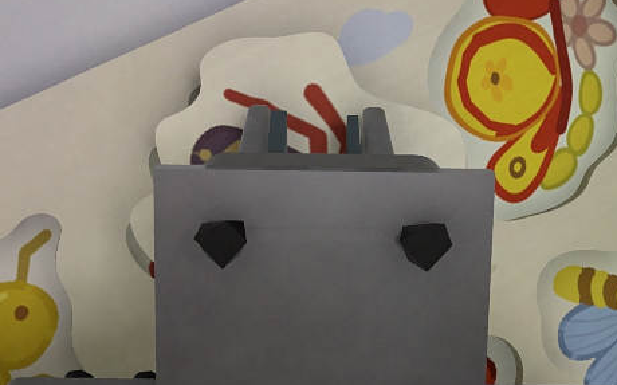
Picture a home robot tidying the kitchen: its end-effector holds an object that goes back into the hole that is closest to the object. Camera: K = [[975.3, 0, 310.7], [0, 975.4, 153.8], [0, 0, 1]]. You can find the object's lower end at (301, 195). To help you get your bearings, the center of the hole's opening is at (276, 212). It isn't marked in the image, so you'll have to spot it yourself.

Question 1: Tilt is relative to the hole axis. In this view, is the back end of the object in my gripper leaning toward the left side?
Yes

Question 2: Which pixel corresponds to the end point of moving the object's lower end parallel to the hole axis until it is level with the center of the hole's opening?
(266, 194)

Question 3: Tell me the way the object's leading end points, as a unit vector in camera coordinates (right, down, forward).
[-0.01, 0.03, 1.00]

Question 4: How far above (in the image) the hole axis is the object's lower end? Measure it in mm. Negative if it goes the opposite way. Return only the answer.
4

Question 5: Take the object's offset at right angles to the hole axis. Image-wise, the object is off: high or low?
High

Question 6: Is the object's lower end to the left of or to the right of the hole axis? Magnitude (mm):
2 mm left

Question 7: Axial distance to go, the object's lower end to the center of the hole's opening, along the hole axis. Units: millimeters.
Can't tell exactly from nearly end-on: probably 20 to 44 mm. A side view would help.
